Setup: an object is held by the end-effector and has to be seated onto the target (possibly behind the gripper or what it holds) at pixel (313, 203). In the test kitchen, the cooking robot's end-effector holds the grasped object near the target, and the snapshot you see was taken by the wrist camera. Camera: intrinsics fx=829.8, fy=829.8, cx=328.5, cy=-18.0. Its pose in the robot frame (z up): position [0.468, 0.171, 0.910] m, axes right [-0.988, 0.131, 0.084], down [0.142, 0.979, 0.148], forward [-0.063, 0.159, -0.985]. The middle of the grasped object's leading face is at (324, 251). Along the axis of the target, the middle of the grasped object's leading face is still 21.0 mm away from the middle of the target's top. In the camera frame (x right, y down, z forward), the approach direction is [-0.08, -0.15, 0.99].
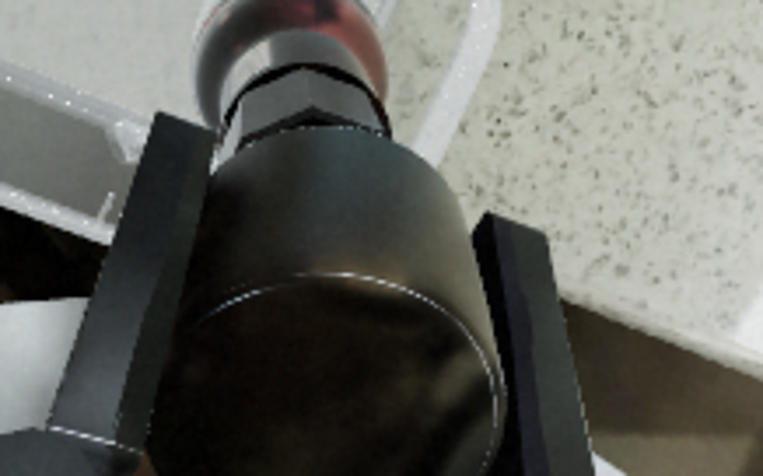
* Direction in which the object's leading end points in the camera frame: [0.00, -0.33, 0.95]
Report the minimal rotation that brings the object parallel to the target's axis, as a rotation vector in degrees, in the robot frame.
[10, -6, 0]
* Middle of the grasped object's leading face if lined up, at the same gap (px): (325, 276)
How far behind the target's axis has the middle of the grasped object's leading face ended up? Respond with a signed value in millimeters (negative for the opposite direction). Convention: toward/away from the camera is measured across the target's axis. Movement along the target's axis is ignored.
-3.1
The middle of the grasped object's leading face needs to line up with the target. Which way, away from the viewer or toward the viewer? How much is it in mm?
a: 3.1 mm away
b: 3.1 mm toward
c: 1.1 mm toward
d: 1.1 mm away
a
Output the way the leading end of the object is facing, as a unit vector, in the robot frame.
[-0.11, -0.17, -0.98]
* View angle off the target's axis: 24 deg
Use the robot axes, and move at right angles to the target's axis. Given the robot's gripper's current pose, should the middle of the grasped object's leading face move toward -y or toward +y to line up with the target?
+y
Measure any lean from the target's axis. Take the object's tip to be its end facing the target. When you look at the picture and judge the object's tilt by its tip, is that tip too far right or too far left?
The tip is too far right.
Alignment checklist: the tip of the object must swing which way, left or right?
left
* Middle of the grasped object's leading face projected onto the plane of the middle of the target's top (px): (313, 183)
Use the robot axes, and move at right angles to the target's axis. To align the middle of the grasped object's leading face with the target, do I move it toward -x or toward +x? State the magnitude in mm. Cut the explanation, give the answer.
+x, 0.3 mm
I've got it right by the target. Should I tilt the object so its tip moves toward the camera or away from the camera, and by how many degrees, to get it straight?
Tip away from the camera, 10°
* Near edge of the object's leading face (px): (301, 124)
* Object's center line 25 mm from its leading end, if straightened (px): (347, 382)
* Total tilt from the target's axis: 12 deg
